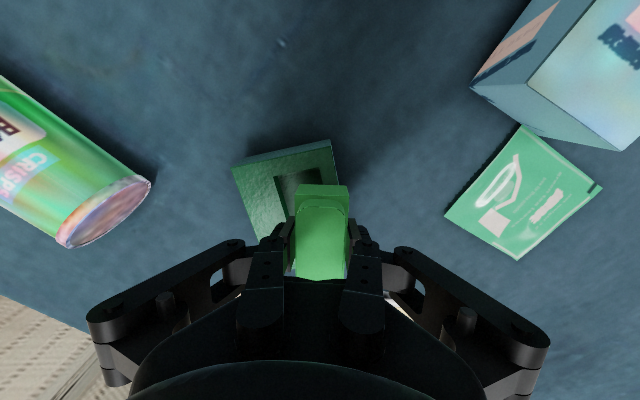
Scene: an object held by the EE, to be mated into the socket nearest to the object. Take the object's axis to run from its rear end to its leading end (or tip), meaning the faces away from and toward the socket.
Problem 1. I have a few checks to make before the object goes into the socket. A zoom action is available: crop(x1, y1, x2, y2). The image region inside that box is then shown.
crop(230, 130, 390, 290)
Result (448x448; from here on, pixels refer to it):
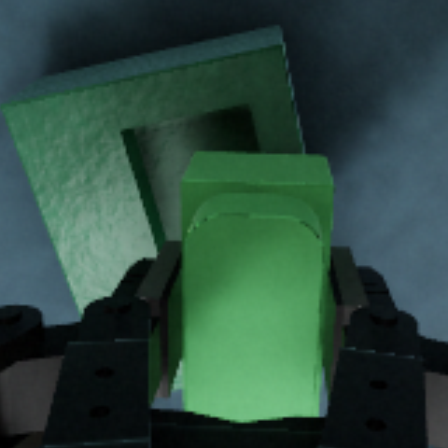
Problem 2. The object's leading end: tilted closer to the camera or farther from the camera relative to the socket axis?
farther
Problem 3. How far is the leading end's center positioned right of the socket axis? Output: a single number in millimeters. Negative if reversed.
+13
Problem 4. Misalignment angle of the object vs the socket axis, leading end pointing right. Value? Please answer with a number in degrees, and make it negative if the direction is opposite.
+1
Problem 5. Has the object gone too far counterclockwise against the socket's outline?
No
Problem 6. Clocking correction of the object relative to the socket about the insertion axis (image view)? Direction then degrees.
CCW 14 deg
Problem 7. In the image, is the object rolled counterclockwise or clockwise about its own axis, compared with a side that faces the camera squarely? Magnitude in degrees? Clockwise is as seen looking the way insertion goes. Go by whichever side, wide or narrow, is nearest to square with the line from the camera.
counterclockwise, 2 degrees
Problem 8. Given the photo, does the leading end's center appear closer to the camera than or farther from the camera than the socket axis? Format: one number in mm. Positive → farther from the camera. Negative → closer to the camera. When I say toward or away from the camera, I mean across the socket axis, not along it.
+2
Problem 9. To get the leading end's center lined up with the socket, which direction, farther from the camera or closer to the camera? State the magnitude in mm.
closer, 2 mm
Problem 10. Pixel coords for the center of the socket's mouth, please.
[214, 229]
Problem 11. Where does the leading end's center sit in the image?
[256, 273]
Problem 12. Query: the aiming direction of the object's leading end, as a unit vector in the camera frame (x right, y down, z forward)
[0.04, -0.33, 0.94]
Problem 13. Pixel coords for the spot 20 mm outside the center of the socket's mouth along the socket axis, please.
[207, 264]
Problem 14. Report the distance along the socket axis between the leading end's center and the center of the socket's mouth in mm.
19 mm
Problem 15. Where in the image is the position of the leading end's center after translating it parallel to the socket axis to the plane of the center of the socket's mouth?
[257, 239]
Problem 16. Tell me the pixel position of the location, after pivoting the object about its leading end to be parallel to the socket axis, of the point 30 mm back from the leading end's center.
[254, 344]
